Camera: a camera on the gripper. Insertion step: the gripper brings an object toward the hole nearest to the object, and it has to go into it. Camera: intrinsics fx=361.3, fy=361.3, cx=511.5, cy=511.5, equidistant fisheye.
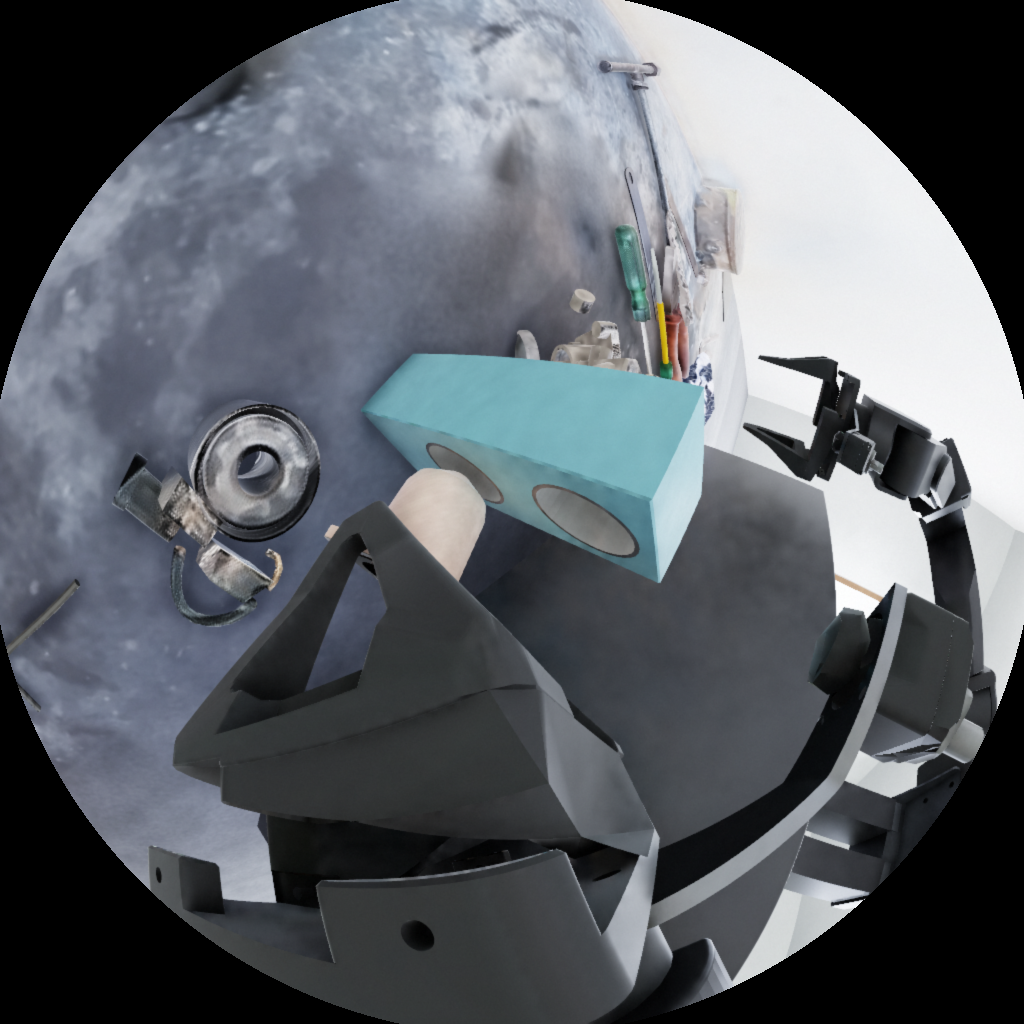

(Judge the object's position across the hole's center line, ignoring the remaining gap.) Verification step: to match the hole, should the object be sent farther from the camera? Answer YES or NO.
YES
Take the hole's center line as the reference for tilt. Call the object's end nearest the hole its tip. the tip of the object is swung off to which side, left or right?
left
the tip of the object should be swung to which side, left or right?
right
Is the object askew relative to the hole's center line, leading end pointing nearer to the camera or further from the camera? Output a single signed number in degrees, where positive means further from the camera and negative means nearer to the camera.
+13
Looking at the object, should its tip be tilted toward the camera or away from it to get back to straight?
toward
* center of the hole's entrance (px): (464, 474)
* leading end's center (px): (458, 479)
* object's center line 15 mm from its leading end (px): (438, 513)
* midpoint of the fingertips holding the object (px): (409, 563)
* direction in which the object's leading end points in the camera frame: [0.38, -0.81, 0.44]
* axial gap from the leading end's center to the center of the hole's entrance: 4.2 mm
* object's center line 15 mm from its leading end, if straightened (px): (433, 512)
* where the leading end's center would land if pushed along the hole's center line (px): (465, 469)
